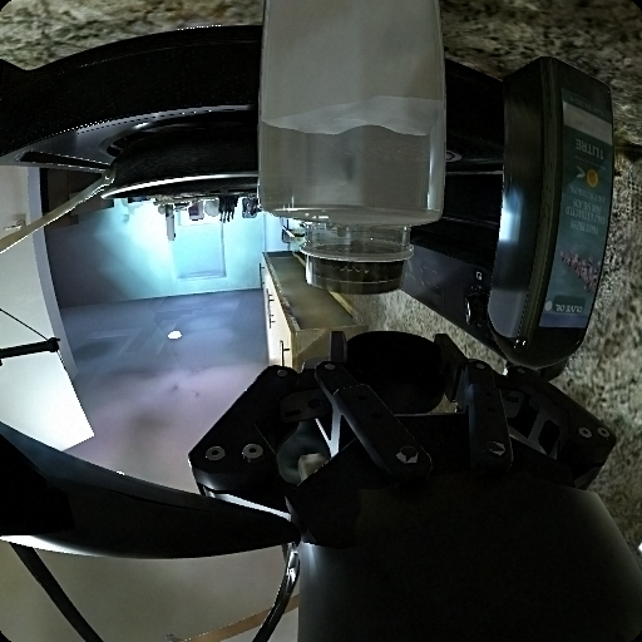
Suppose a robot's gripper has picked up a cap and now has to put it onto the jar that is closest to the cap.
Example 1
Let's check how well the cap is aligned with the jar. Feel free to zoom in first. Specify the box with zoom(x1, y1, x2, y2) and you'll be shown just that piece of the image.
zoom(220, 90, 570, 440)
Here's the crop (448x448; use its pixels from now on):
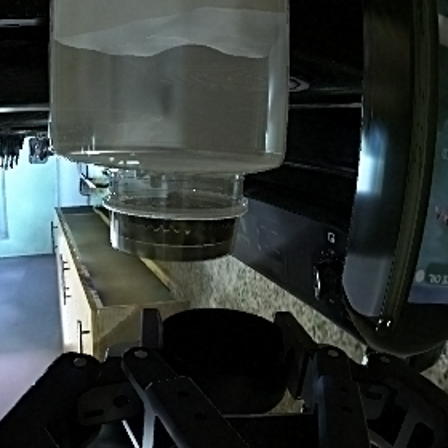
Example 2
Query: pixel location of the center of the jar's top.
[173, 243]
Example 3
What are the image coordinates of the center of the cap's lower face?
[226, 336]
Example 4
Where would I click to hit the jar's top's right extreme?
[235, 248]
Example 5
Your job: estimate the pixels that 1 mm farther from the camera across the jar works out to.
0.7
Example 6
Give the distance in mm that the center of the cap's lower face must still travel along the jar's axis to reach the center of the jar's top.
31 mm
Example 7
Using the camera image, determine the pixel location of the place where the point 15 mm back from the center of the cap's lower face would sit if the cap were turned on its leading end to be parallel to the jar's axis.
[221, 369]
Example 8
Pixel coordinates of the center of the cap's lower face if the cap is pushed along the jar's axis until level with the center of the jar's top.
[235, 259]
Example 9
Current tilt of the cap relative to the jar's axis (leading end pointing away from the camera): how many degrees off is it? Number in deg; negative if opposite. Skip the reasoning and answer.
1
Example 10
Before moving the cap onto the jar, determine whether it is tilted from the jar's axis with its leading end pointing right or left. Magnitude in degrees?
Right, 1 degree
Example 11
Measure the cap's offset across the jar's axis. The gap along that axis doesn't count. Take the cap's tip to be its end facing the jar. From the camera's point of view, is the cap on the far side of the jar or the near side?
The near side
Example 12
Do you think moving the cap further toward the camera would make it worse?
Yes
